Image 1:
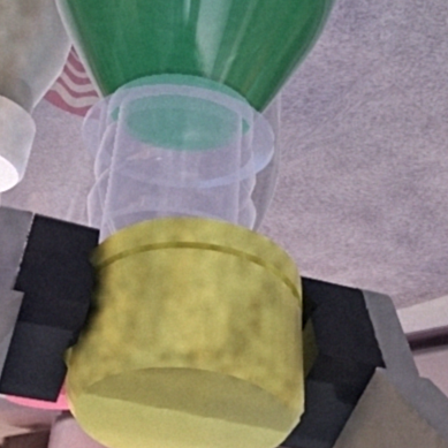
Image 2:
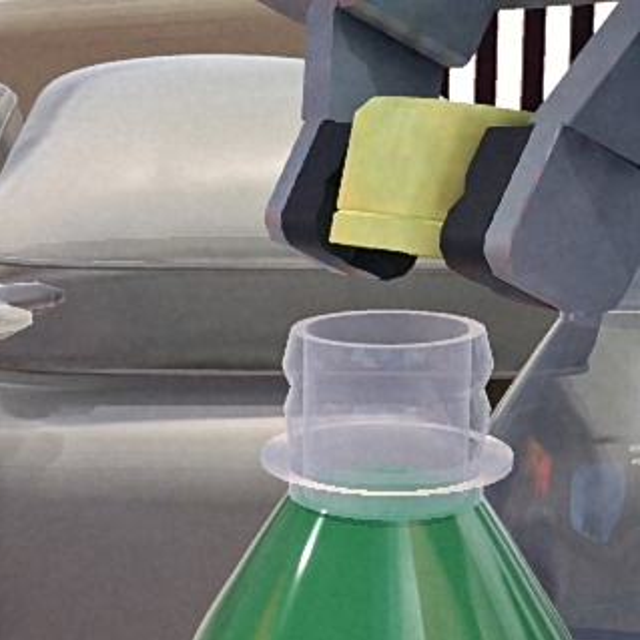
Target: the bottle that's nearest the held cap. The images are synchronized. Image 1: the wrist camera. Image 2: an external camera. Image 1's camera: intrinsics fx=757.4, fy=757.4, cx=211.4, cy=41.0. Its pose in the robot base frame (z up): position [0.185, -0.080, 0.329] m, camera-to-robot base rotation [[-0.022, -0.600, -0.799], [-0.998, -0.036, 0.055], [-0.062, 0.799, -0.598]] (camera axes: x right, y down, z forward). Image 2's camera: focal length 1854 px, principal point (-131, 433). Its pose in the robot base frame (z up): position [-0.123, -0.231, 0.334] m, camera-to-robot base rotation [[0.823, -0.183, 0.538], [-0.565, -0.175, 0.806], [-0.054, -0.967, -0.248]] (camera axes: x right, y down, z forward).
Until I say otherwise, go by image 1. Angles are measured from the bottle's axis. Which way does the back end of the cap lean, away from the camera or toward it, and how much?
Toward the camera, 14 degrees.
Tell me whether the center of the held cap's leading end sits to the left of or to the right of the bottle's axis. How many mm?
Right, 4 mm
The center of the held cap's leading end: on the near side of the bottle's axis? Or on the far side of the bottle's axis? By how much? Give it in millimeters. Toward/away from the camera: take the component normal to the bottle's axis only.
Near side, 6 mm
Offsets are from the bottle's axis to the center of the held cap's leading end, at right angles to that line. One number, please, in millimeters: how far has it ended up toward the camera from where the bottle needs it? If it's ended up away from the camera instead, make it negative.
+6 mm
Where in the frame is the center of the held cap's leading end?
(193, 284)
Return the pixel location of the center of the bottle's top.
(168, 239)
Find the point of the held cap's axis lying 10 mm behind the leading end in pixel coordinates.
(188, 349)
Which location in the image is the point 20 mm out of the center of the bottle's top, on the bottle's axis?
(155, 373)
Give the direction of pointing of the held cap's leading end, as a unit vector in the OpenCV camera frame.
[0.05, -0.64, 0.77]
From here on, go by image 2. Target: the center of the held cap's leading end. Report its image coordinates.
(448, 259)
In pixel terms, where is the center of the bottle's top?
(387, 328)
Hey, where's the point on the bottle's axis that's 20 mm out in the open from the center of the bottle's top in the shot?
(389, 178)
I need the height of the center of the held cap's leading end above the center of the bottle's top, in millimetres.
9 mm
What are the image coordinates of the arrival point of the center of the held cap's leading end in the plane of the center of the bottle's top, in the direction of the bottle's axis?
(446, 325)
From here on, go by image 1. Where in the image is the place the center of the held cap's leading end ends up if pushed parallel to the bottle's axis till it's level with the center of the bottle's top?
(197, 225)
